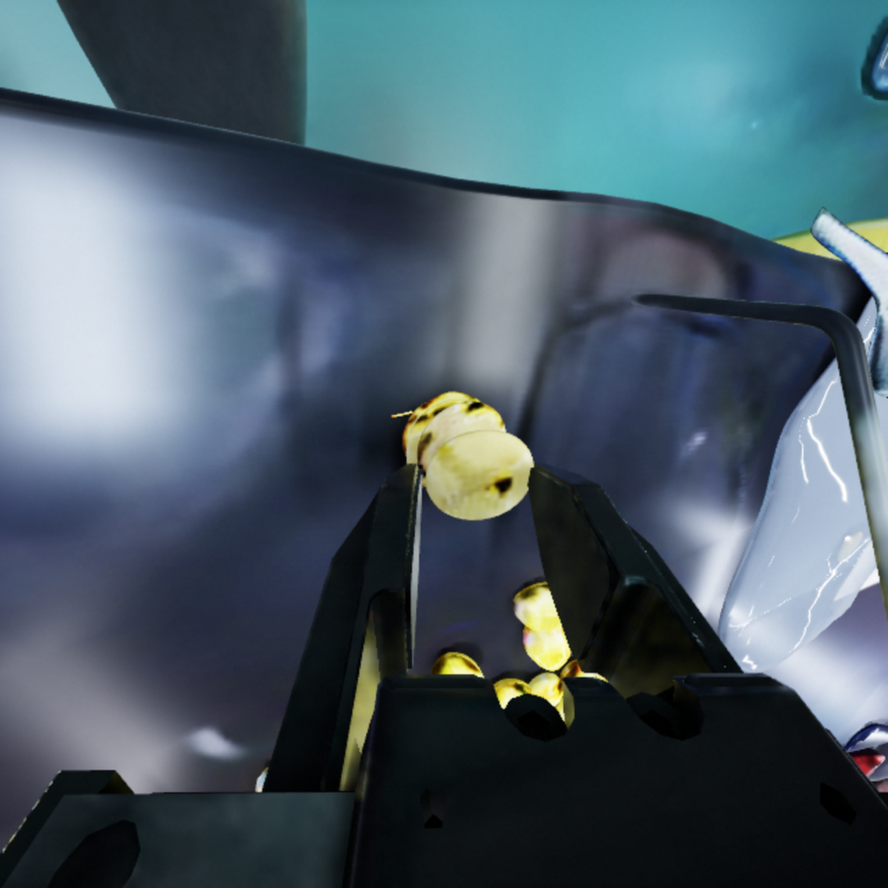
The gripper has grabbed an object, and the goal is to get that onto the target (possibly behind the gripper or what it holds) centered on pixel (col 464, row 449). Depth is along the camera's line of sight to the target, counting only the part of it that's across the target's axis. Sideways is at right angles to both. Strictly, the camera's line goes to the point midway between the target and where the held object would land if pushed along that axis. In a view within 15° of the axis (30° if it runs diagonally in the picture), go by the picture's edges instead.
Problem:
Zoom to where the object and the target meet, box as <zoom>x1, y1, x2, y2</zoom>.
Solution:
<zoom>360, 360, 550, 550</zoom>
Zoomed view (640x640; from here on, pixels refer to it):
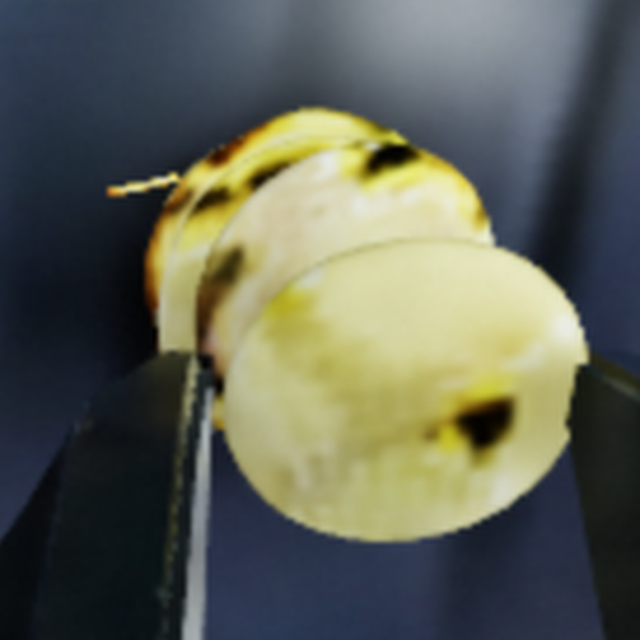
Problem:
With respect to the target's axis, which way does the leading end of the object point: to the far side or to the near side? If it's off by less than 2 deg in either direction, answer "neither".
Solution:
Far side
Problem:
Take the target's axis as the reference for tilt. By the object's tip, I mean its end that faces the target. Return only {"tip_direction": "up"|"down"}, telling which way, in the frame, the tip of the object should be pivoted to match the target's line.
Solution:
{"tip_direction": "down"}
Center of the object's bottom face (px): [402, 385]
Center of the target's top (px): [354, 302]
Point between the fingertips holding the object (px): [398, 369]
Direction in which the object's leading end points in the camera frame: [-0.12, -0.52, 0.85]
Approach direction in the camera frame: [-0.36, -0.35, 0.86]
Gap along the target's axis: 15.7 mm
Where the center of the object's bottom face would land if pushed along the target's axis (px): [333, 320]
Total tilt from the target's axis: 17.2 deg
